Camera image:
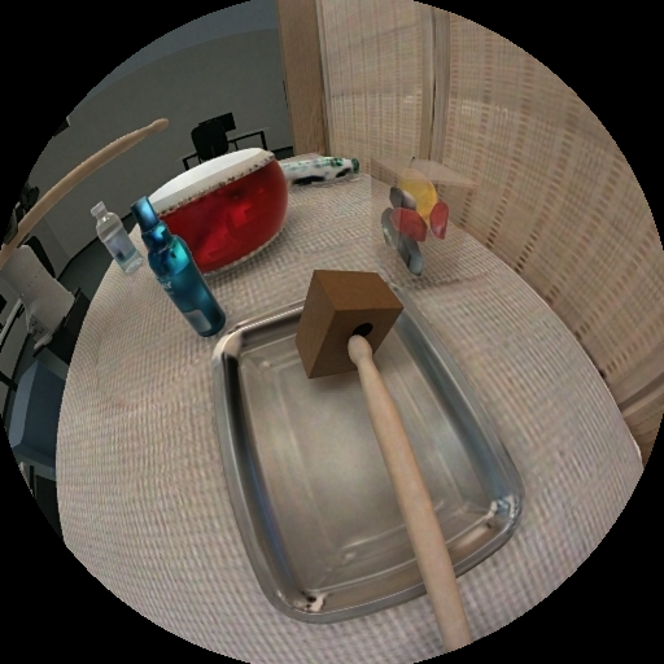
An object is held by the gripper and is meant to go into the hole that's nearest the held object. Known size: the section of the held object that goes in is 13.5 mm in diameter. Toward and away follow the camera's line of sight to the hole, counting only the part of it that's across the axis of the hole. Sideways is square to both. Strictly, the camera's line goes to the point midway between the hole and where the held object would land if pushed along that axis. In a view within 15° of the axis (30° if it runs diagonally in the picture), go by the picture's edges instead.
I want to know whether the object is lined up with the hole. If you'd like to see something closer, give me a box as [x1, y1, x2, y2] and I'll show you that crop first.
[260, 310, 390, 440]
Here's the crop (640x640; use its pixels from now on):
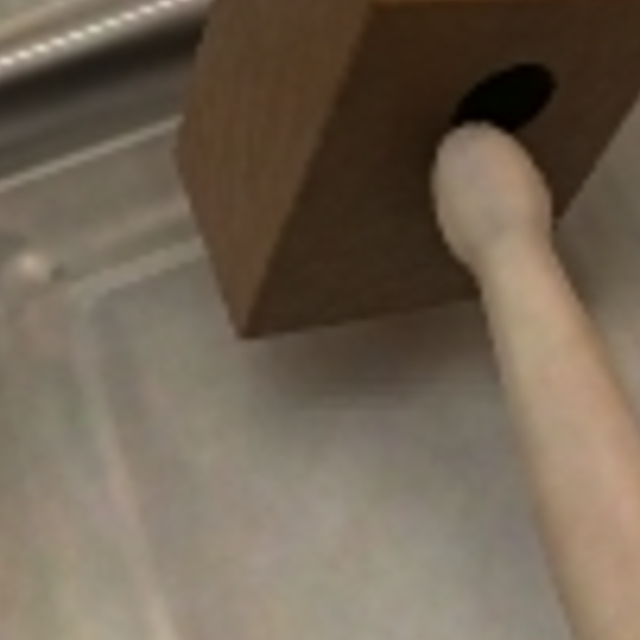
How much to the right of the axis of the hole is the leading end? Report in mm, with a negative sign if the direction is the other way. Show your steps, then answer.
Leading end at (465, 133), hole at (504, 104)
Gap along the axis ≈ 1.7 mm
Pushed straight in, it lands at (459, 123)
Its miss has a component of 48.4 px left
Scale that way ≈ 7.9 px/mm
Offset = 48.4 / 7.9 = 6.1 mm
Answer: -6.1
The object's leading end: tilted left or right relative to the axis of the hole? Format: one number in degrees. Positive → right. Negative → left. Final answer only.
+6
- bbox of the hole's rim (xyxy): [452, 63, 555, 142]
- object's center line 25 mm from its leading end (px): (531, 308)
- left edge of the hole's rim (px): (454, 132)
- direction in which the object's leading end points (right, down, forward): [-0.26, -0.79, 0.56]
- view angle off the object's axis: 59 degrees
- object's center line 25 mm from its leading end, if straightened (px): (551, 298)
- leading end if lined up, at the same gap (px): (510, 114)
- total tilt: 6 degrees
